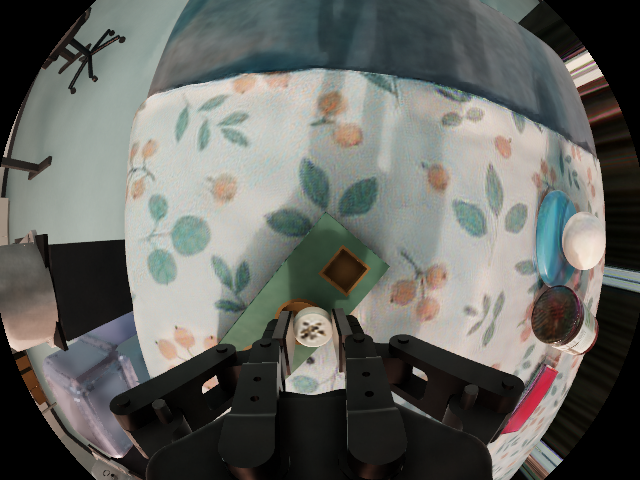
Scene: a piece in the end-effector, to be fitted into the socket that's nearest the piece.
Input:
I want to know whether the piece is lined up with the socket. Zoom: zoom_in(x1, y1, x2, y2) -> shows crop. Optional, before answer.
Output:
zoom_in(260, 250, 380, 370)
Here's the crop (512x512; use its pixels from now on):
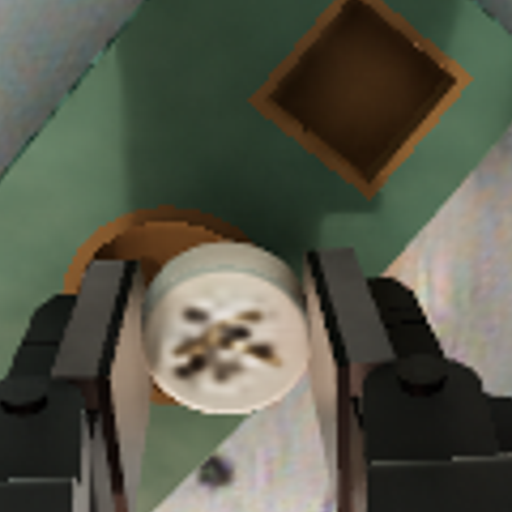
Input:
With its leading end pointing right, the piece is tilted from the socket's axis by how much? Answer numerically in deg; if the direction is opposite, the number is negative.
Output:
0
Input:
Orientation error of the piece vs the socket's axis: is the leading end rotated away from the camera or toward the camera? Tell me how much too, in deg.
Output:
0 degrees
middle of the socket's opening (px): [170, 310]
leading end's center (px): [226, 314]
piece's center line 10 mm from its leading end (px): [226, 343]
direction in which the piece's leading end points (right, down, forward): [-0.03, -0.04, 1.00]
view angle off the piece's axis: 23 degrees
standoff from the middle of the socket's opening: 4.8 mm
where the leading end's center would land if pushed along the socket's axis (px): [226, 302]
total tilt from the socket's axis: 0 degrees
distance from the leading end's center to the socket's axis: 8.5 mm
